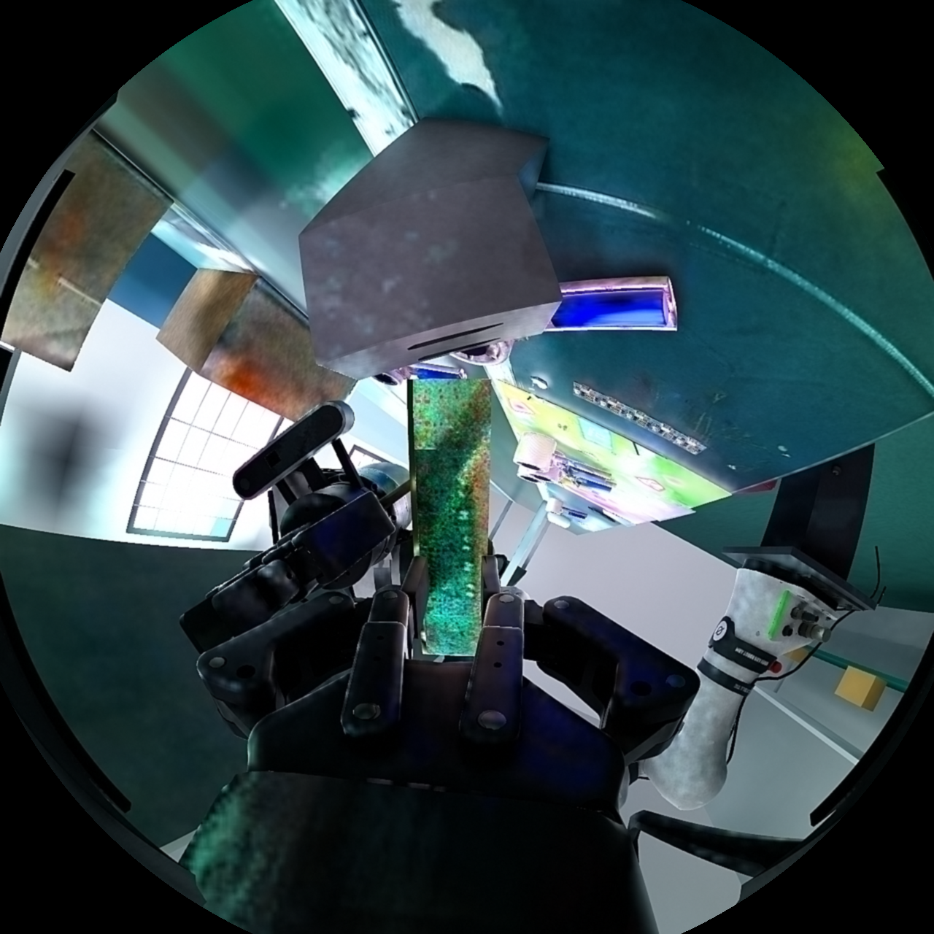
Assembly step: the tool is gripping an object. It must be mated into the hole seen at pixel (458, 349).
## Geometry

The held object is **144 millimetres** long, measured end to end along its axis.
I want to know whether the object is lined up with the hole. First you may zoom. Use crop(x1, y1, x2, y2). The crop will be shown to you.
crop(280, 250, 690, 660)
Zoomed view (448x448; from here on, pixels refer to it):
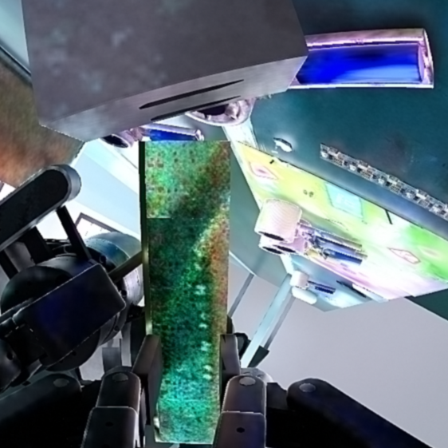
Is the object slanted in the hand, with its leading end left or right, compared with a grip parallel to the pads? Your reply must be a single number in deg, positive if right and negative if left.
0
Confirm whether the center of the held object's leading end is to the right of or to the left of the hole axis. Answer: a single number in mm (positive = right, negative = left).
-6.8
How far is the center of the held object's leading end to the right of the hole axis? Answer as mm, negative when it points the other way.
-6.8
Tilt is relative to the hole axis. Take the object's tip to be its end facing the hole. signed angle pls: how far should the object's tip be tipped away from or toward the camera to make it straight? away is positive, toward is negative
+11°
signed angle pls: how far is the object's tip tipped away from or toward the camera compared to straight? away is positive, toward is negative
-11°
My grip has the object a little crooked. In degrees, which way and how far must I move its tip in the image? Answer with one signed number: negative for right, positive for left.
14°
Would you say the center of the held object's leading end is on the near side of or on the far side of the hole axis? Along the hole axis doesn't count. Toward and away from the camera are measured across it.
Near side
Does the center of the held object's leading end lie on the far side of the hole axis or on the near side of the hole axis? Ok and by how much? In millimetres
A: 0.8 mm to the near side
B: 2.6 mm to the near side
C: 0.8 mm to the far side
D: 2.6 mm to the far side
B
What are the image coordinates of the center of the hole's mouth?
(194, 108)
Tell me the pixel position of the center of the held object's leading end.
(183, 140)
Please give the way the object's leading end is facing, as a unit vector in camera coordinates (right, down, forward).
[0.00, -0.96, -0.28]
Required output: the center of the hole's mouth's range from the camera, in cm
14.6 cm
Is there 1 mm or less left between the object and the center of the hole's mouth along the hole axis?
No
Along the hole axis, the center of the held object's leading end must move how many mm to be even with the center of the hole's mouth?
11.4 mm
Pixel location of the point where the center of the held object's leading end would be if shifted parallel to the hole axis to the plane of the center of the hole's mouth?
(176, 110)
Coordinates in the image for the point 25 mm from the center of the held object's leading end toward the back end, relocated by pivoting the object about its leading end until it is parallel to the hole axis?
(200, 207)
